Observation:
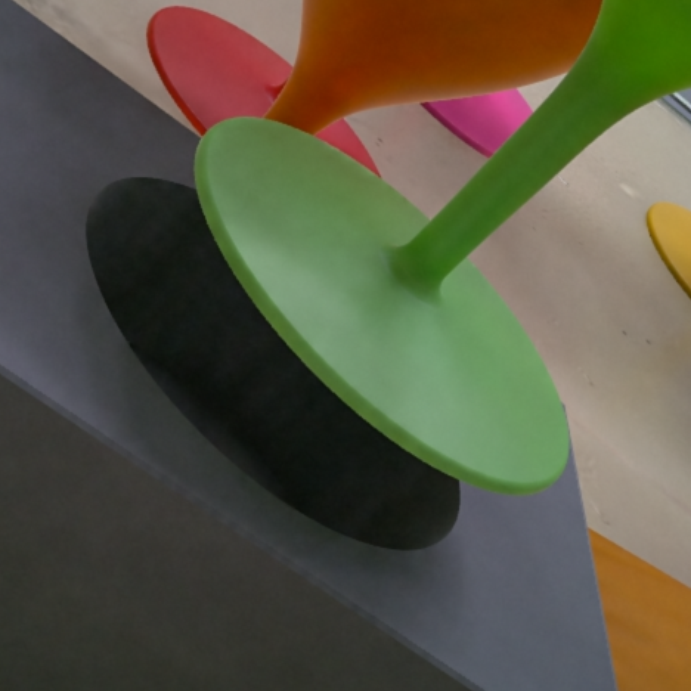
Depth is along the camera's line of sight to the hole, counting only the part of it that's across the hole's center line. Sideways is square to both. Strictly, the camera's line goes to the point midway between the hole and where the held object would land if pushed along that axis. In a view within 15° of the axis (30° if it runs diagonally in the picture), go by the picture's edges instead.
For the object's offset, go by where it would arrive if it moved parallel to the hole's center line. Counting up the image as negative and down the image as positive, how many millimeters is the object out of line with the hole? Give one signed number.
+6 mm
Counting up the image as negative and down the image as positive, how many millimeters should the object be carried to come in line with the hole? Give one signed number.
-6 mm
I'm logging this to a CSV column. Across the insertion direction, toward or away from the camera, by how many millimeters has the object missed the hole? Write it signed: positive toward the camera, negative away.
6
